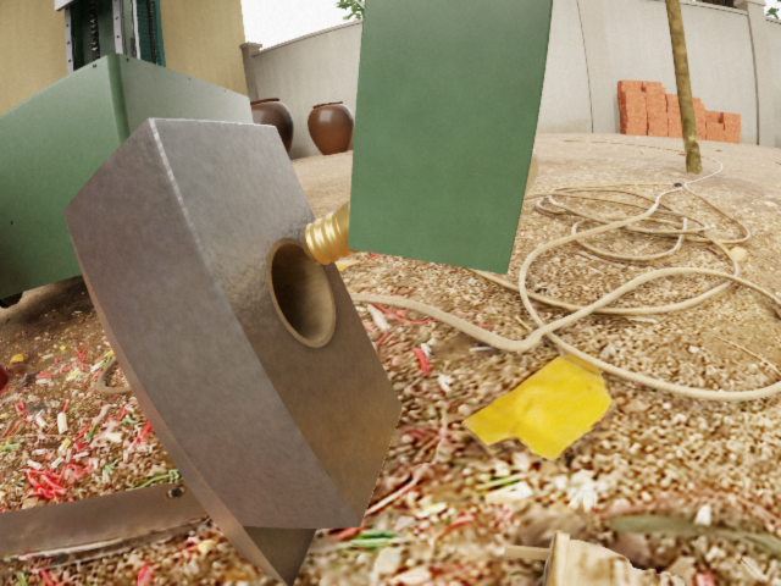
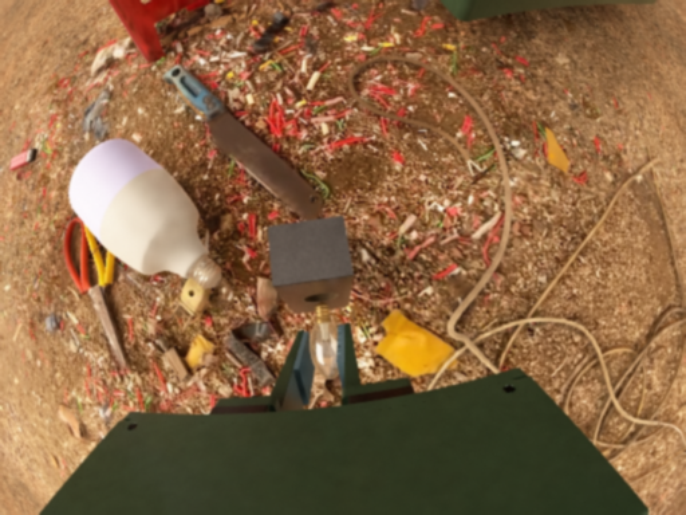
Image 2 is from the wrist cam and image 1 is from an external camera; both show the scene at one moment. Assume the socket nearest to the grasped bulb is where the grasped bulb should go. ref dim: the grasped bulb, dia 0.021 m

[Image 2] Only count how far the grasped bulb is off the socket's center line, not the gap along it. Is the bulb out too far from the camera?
No
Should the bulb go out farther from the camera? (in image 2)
Yes
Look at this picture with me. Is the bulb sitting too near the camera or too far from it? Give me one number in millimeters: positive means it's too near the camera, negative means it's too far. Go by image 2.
+8.0 mm
